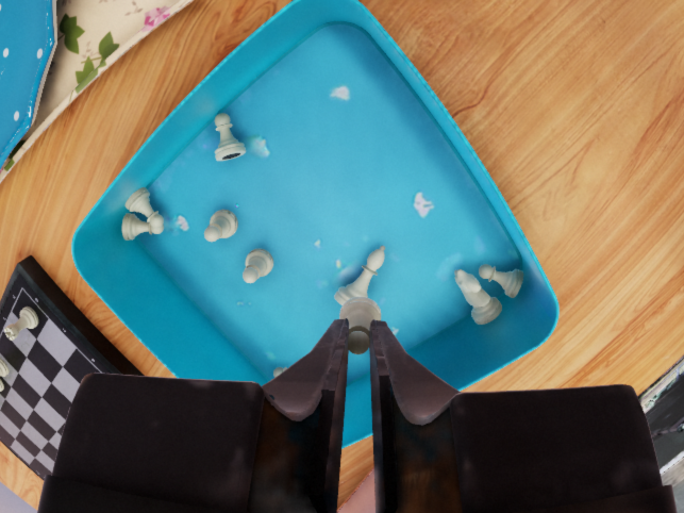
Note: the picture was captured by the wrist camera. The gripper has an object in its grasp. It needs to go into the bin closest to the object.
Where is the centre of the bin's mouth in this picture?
(297, 285)
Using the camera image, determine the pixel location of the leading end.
(360, 314)
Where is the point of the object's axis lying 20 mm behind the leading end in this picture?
(358, 342)
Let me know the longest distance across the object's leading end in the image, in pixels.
41 px
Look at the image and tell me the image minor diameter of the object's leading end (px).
36 px
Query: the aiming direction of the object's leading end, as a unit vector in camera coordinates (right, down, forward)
[0.08, -0.48, 0.87]
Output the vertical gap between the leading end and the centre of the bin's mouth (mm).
14 mm
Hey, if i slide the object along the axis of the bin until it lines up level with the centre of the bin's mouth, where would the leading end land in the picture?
(362, 298)
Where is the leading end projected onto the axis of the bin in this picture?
(290, 299)
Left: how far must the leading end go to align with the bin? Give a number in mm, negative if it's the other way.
28
